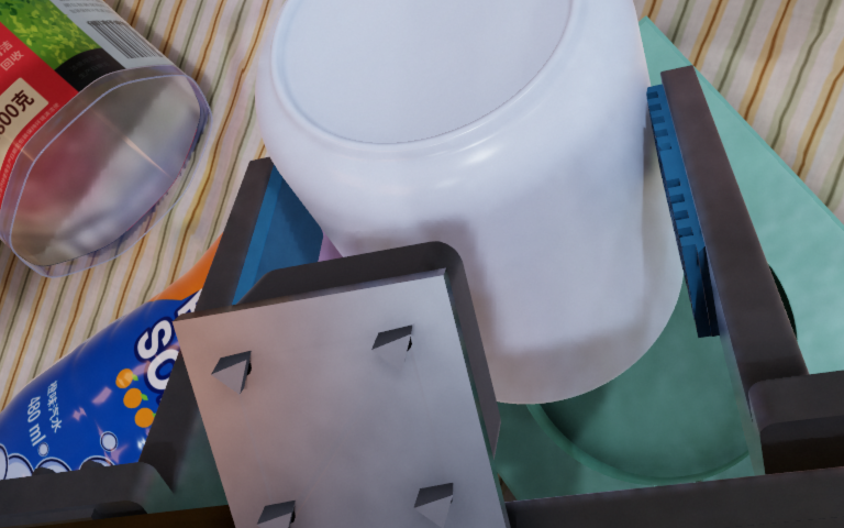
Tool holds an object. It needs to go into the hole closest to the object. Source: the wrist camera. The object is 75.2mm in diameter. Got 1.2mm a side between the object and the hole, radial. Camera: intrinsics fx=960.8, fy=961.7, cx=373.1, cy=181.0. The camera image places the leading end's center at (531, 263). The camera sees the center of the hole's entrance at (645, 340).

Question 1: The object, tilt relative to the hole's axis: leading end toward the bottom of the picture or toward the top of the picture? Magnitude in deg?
25 degrees down

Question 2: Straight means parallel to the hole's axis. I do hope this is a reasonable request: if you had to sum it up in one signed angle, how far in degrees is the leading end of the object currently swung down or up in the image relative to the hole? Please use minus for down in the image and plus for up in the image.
-25°

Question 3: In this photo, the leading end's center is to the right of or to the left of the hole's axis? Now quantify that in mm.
23.3 mm left

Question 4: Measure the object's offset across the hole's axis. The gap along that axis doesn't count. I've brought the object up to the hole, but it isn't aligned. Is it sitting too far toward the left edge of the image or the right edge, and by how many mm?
The left edge, 23.3 mm

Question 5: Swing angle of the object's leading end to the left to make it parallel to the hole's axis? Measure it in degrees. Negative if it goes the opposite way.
-1

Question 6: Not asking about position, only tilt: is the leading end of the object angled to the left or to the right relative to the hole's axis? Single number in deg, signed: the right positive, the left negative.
-1

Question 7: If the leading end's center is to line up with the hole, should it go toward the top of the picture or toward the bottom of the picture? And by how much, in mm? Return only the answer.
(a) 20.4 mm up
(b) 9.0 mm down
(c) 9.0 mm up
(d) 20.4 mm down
d

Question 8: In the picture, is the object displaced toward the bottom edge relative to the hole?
No

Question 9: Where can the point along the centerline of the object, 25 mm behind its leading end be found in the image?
(509, 215)

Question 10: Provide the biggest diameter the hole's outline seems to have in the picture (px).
294

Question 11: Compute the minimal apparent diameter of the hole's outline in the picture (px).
278

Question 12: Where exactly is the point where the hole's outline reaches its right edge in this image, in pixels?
(797, 343)

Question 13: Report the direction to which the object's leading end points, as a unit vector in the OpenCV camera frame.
[0.34, 0.52, 0.78]

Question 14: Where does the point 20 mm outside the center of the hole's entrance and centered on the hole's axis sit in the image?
(634, 343)

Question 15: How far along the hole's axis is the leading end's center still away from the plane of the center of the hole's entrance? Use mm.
Hard to tell from nearly end-on: about 28 to 57 mm. A side view would settle it.

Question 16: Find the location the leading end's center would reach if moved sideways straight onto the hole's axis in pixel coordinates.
(626, 345)

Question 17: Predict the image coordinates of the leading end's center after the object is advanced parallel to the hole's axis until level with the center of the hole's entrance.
(559, 268)

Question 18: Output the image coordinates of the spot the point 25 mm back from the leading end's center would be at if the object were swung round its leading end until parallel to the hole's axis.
(505, 259)
